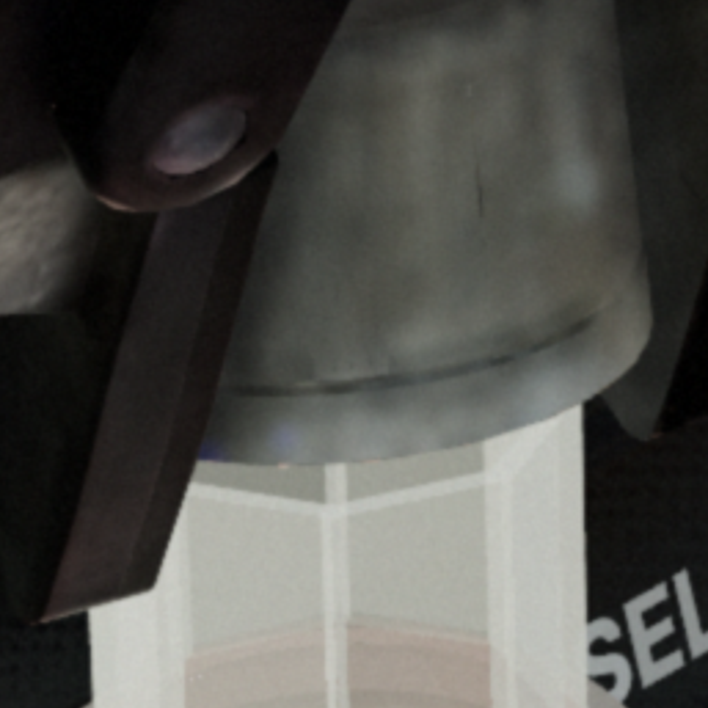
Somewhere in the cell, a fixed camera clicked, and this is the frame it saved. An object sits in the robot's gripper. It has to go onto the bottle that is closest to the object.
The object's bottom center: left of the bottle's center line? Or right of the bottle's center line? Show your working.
Bottom at (350, 351), bottle at (332, 398)
Gap along the axis ≈ 3.6 mm
Pushed straight on, it lands at (353, 413)
Its miss has a component of 20.3 px right
Scale that way ≈ 19.05 px/mm
Offset = 20.3 / 19.05 = 1.1 mm
Answer: Right
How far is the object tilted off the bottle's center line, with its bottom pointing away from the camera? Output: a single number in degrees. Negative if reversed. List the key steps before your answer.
If it were straight, the object would be seen about 64° from end-on
It's seen about 67° from end-on
Its top leans 67 - 64 = 3° farther from the camera, so its bottom points closer to the camera
Answer: -3
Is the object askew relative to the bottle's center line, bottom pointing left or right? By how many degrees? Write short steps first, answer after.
Bottom at (350, 351)
10 mm back along its center line: (332, 175)
If it were straight, that would be at (342, 179)
The difference has a component of 9.7 px left
At about 19.29 px/mm, that's 9.7 / 19.29 = 0.5 mm
Its top leans asin(0.5 / 10) = 3° that way, so its bottom points right
Answer: 3° right
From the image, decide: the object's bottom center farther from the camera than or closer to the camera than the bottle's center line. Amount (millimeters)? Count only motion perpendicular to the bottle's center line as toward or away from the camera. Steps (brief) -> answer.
Bottom at (350, 351), bottle at (332, 398)
Gap along the axis ≈ 3.6 mm
Pushed straight on, it lands at (353, 413)
Its miss has a component of 15.5 px closer to the camera
Scale that way ≈ 8.58 px/mm
Offset = 15.5 / 8.58 = 1.8 mm
Answer: 1.8 mm closer
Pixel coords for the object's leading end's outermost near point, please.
(356, 474)
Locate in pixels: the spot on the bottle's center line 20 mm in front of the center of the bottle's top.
(316, 53)
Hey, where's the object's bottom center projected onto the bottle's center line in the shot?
(329, 337)
